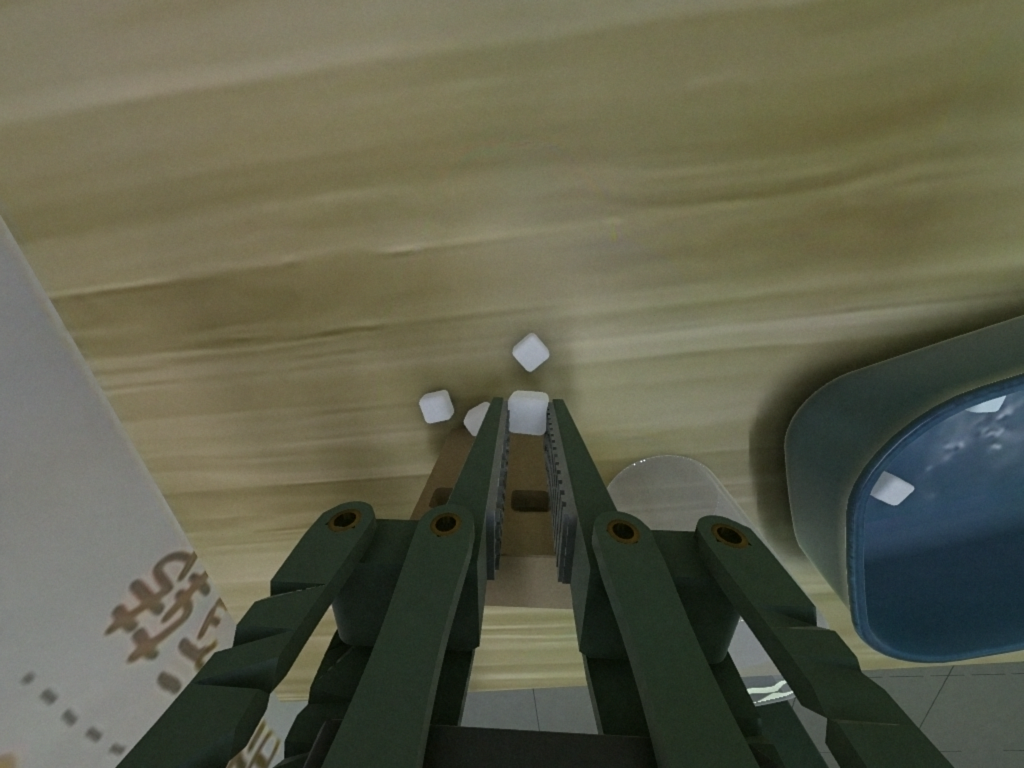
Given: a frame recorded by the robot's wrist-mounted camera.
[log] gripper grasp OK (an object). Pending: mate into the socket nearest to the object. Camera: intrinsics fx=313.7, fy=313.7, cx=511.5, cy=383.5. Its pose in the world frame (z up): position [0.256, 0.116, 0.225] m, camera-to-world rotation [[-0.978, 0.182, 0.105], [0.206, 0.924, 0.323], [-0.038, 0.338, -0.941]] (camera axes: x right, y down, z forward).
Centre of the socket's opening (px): (530, 500)
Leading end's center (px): (527, 429)
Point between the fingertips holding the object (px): (527, 426)
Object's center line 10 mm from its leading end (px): (528, 408)
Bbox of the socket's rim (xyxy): [510, 489, 551, 512]
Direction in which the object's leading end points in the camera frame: [-0.02, 0.96, 0.28]
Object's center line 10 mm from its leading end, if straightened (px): (528, 408)
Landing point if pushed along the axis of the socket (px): (526, 490)

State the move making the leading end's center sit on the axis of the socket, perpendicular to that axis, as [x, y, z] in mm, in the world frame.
[-1.9, 0.4, 7.0]

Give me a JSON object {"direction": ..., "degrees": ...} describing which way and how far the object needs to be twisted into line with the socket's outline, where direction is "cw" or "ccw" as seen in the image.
{"direction": "ccw", "degrees": 9}

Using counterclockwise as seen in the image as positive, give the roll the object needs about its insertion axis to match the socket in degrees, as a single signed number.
9

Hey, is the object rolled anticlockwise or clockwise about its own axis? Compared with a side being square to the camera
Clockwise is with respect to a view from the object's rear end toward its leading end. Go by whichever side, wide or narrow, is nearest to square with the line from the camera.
Clockwise

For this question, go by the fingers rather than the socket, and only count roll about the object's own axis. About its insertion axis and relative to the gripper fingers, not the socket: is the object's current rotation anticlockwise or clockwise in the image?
clockwise

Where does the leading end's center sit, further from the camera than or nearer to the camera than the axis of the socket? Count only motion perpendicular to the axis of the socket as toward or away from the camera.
Further

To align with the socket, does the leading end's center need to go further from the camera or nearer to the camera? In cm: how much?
0.69 cm nearer

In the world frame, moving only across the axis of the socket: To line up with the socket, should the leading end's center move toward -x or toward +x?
-x
